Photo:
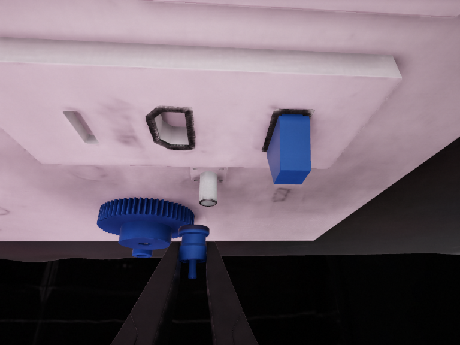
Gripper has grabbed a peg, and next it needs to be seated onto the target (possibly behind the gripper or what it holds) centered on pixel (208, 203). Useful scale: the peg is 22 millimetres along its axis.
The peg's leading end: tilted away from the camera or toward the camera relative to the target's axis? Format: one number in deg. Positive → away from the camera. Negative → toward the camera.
-2
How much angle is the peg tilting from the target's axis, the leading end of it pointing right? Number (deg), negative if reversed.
0
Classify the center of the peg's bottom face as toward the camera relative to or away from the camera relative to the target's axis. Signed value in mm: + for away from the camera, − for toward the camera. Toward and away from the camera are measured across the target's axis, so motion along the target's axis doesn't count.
+8.4
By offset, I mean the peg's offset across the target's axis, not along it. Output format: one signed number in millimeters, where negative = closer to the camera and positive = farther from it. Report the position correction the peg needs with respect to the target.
-8.4
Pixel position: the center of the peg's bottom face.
(194, 228)
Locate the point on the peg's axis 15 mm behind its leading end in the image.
(193, 261)
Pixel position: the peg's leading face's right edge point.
(209, 228)
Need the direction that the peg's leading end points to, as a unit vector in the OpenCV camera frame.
[-0.02, -0.90, 0.43]
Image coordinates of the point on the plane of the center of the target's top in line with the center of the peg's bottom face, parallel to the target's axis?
(195, 209)
